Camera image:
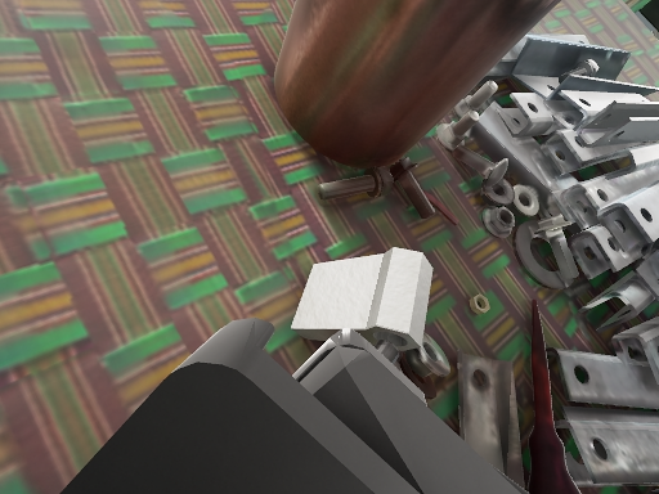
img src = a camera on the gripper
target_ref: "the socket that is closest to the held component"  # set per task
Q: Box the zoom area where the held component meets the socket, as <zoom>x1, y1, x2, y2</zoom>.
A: <zoom>340, 290, 470, 420</zoom>
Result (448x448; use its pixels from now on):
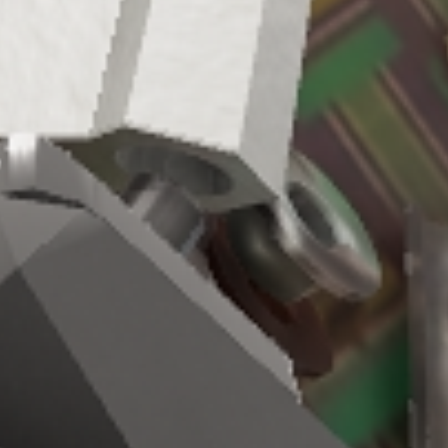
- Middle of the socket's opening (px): [173, 171]
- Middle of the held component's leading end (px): [172, 194]
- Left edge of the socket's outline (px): [113, 156]
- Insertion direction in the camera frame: [0.28, -0.81, 0.52]
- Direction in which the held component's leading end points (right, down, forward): [0.61, -0.66, 0.43]
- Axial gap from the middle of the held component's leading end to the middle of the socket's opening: 2.2 mm
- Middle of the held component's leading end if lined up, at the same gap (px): [169, 189]
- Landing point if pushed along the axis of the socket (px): [176, 177]
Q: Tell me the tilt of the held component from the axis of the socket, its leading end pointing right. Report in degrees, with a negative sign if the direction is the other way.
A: 21
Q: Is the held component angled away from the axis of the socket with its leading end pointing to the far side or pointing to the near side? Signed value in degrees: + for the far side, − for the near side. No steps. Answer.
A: 3
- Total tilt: 22°
